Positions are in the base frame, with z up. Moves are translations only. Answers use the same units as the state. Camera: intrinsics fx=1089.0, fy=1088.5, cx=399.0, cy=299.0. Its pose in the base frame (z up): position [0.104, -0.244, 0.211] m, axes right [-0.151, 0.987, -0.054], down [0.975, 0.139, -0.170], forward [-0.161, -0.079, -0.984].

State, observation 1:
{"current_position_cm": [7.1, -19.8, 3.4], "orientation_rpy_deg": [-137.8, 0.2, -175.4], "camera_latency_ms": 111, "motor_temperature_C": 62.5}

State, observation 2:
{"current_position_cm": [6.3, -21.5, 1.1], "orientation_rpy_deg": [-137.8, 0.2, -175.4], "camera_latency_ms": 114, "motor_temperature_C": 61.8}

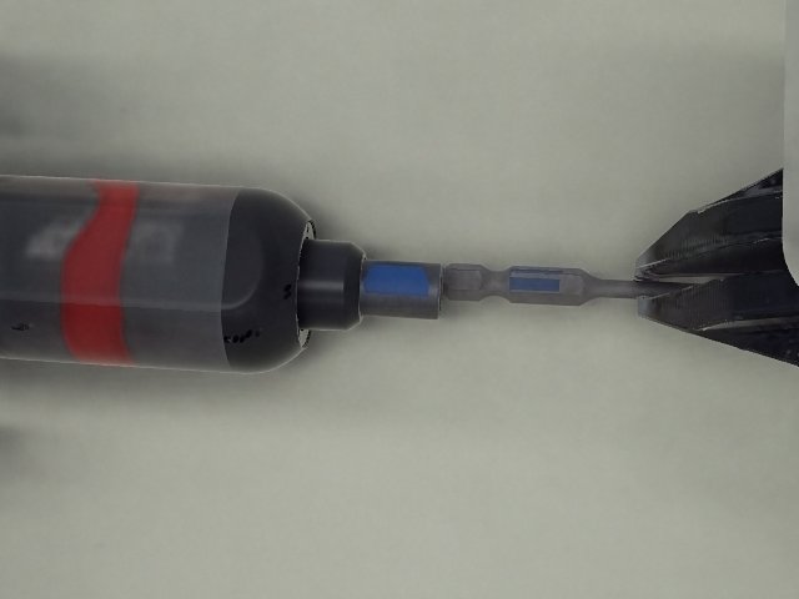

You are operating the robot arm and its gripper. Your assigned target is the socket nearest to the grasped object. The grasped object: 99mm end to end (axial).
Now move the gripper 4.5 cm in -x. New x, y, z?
[1.8, -21.5, 1.1]
